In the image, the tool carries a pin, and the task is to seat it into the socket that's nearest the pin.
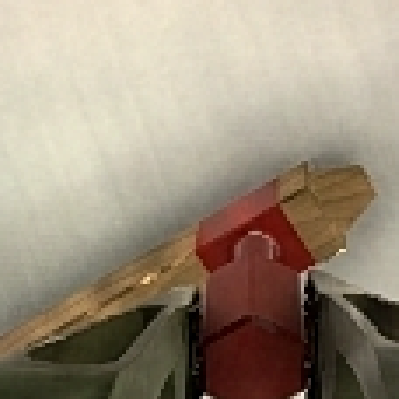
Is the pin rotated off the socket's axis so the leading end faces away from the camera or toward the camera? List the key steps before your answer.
Leading end at (254, 237)
30 mm back along its center line: (253, 321)
If it were straight, that would be at (250, 308)
The difference has a component of 12.3 px away from the camera
At about 5.34 px/mm, that's 12.3 / 5.34 = 2.3 mm
Its back end leans asin(2.3 / 30) = 4° that way, so its leading end points toward the camera
So: Toward
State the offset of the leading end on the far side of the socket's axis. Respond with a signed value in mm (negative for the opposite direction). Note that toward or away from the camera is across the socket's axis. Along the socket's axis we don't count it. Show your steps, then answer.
Leading end at (254, 237), socket at (256, 258)
Gap along the axis ≈ 5.0 mm
Pushed straight in, it lands at (255, 227)
Its miss has a component of 31.2 px toward the camera
Scale that way ≈ 4.6 px/mm
Offset = 31.2 / 4.6 = 6.8 mm
So: -6.8
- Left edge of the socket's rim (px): (228, 256)
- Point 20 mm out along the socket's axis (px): (254, 304)
